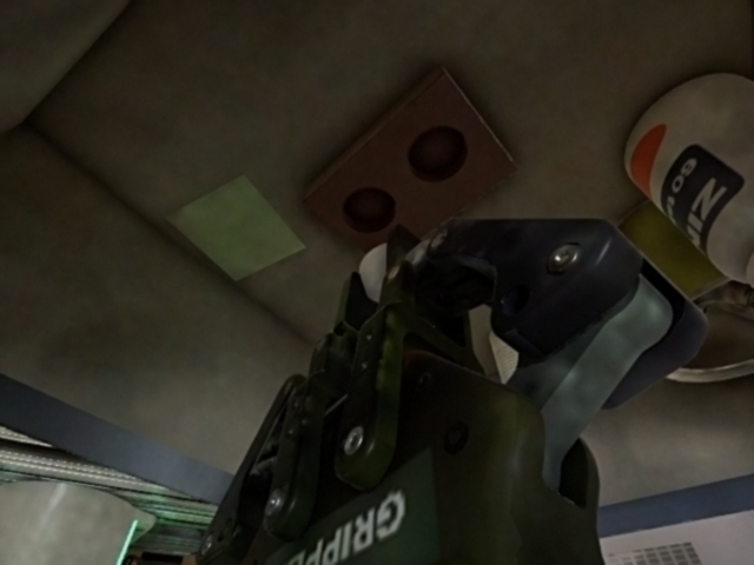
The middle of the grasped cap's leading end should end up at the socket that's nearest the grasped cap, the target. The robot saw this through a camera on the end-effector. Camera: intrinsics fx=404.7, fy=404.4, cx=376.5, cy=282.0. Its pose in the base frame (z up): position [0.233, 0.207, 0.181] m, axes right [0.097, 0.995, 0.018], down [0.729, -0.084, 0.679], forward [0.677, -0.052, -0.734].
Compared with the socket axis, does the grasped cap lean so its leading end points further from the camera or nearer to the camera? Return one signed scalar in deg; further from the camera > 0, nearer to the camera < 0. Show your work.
Leading end at [387, 263]
10 mm back along its center line: [394, 280]
If it were straight, that would be at [388, 279]
The difference has a component of 1.9 px further from the camera
At about 1.83 px/mm, that's 1.9 / 1.83 = 1.0 mm
Its rear end leans asin(1.0 / 10) = 6° that way, so its leading end points nearer to the camera
So: -6

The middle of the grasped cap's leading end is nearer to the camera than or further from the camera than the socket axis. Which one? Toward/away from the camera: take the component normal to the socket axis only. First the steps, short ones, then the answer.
Leading end at [387, 263], socket at [368, 211]
Gap along the axis ≈ 35.5 mm
Pushed straight in, it lands at [384, 216]
Its miss has a component of 5.5 px further from the camera
Scale that way ≈ 1.76 px/mm
Offset = 5.5 / 1.76 = 3.1 mm
So: further

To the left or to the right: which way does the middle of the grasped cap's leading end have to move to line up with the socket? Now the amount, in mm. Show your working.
Leading end at [387, 263], socket at [368, 211]
Gap along the axis ≈ 35.5 mm
Pushed straight in, it lands at [384, 216]
Its miss has a component of 15.5 px to the right
Scale that way ≈ 2.08 px/mm
Offset = 15.5 / 2.08 = 7.5 mm
So: left, 7.5 mm

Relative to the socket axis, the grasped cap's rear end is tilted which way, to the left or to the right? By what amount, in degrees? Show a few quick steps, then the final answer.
Leading end at [387, 263]
10 mm back along its center line: [394, 280]
If it were straight, that would be at [388, 279]
The difference has a component of 6.1 px to the right
At about 2.48 px/mm, that's 6.1 / 2.48 = 2.5 mm
Its rear end leans asin(2.5 / 10) = 14° that way, so its leading end points to the left
So: right, 14°

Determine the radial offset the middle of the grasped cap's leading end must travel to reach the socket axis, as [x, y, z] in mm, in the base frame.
[-3.6, -7.2, 0.0]

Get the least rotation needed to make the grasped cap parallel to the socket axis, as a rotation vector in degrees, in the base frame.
[14, -7, 0]

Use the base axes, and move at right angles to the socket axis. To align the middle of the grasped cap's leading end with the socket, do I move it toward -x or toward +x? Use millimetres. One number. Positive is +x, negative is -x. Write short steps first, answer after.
Move to the right ≈ -7.5 mm, along [0.07, 1.00, 0.00]
Move further from the camera ≈ -3.1 mm, along [1.00, -0.07, 0.00]
x: -7.5 × 0.07 + -3.1 × 1.0 = -3.6 mm
So: -3.6

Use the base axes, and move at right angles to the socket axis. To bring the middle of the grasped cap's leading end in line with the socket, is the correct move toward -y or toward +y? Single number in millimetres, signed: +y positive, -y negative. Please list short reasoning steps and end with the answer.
Move to the right ≈ -7.5 mm, along [0.07, 1.00, 0.00]
Move further from the camera ≈ -3.1 mm, along [1.00, -0.07, 0.00]
y: -7.5 × 1.0 + -3.1 × -0.07 = -7.3 mm
So: -7.3

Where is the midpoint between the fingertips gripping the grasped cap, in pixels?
[388, 267]

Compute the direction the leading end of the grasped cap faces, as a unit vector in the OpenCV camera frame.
[-0.27, -0.72, 0.64]

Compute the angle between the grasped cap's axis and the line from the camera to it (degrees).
48°

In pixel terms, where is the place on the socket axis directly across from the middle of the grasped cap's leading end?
[369, 258]
